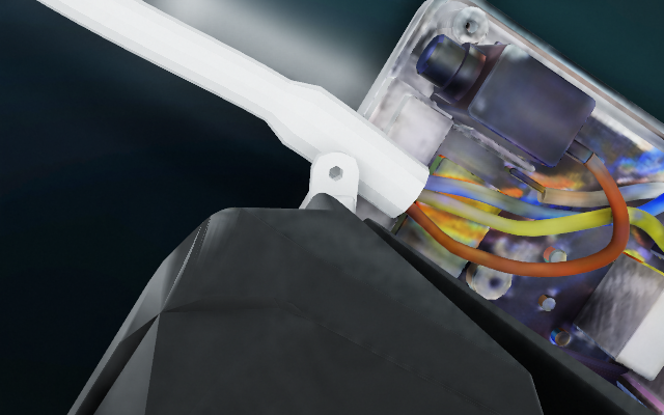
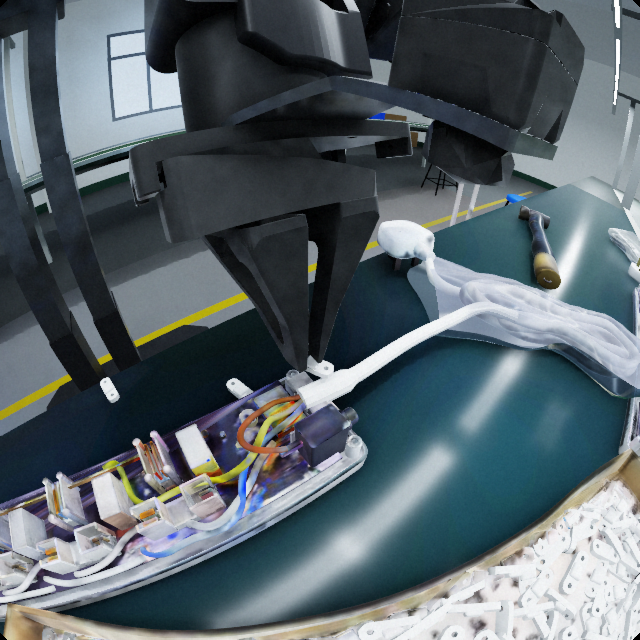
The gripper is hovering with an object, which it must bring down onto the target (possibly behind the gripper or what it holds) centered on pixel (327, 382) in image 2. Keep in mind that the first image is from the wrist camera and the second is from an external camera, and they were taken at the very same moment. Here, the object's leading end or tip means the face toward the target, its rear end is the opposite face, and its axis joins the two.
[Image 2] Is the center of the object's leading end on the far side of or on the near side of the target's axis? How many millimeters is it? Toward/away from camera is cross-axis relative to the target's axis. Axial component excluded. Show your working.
Image 2: leading end at (312, 366), target at (327, 382)
Image 1: leading end at (329, 210), target at (356, 155)
Let g be the gap along the axis, d the offset away from image 2's camera, and s the offset to the right in image 2
s ≈ -7.0 mm
In image 2 it looks 6.9 mm out along the axis: 0.63 g + 0.78 d + 0.03 s = 6.9
In image 1 it looks 10.0 mm across the axis (down is positive): 0.91 d - 0.42 s = 10.0
Solving: g = 1.7 mm, d = 7.8 mm
Answer: 7.8 mm to the far side
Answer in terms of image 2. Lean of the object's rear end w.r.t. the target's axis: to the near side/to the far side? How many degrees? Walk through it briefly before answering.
Leading end at (312, 366)
10 mm back along its center line: (313, 352)
If it were straight, that would be at (313, 352)
The difference has a component of 0.4 px to the near side
At about 1.56 px/mm, that's 0.4 / 1.56 = 0.3 mm
Its rear end leans asin(0.3 / 10) = 2° that way, so its leading end points to the far side
Answer: 2° to the near side
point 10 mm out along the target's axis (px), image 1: (366, 165)
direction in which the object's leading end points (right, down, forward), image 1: [-0.15, -0.22, 0.97]
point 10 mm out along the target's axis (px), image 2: (328, 368)
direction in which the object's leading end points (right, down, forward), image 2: [-0.04, 0.75, 0.66]
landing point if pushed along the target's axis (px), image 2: (312, 368)
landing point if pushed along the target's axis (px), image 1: (328, 208)
